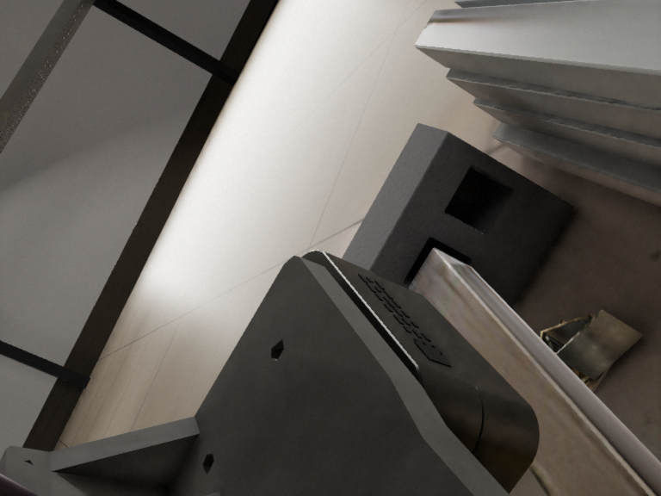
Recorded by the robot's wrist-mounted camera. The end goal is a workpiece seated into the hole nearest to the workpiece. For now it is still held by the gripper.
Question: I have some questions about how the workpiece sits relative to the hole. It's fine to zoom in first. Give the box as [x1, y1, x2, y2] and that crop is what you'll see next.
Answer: [370, 160, 550, 340]
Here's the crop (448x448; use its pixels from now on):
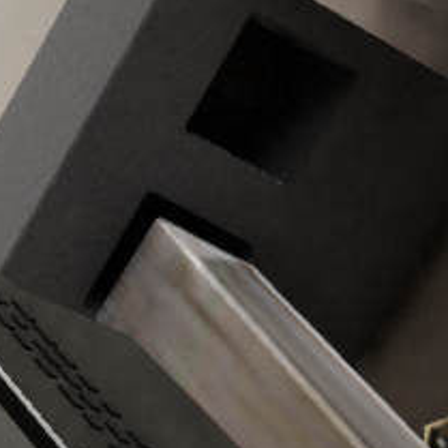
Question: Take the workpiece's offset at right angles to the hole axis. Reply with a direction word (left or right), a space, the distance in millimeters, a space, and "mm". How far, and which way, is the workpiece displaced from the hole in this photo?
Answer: left 1.3 mm
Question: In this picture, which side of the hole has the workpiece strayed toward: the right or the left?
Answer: It has strayed toward the left.
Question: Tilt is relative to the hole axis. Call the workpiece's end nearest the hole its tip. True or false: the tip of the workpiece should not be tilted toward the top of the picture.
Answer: True
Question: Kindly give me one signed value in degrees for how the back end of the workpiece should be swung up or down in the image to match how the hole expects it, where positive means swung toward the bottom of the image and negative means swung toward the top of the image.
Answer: -3°
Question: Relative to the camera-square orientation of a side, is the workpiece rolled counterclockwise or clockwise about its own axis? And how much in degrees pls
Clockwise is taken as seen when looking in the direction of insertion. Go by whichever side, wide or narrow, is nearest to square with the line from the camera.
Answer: counterclockwise, 21°
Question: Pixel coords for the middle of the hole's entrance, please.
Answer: (169, 276)
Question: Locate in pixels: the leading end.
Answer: (175, 293)
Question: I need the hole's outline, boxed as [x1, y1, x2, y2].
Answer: [80, 189, 256, 360]
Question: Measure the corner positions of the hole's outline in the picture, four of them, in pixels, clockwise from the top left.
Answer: (148, 189), (256, 246), (188, 360), (80, 305)
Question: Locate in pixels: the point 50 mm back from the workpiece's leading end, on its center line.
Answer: (266, 406)
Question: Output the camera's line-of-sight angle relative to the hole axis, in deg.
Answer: 26°
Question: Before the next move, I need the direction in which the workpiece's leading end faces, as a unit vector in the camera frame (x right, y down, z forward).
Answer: [-0.14, -0.32, 0.94]
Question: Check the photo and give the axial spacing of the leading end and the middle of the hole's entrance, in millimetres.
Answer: 7.5 mm
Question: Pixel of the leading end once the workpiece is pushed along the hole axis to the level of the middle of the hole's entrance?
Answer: (162, 281)
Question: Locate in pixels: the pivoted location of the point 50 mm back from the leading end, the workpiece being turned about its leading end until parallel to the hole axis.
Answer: (280, 387)
